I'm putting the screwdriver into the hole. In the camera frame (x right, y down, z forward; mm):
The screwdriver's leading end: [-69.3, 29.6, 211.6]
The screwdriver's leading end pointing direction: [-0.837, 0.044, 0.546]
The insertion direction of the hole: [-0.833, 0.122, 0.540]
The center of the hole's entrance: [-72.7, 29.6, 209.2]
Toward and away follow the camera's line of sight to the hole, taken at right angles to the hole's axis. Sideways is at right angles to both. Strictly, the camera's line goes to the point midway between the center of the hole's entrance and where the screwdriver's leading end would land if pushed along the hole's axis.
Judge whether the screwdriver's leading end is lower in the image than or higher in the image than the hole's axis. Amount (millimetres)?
higher, 0.1 mm
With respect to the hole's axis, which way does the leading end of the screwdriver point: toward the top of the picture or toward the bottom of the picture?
up
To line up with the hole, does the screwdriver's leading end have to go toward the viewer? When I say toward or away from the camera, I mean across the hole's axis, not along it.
yes
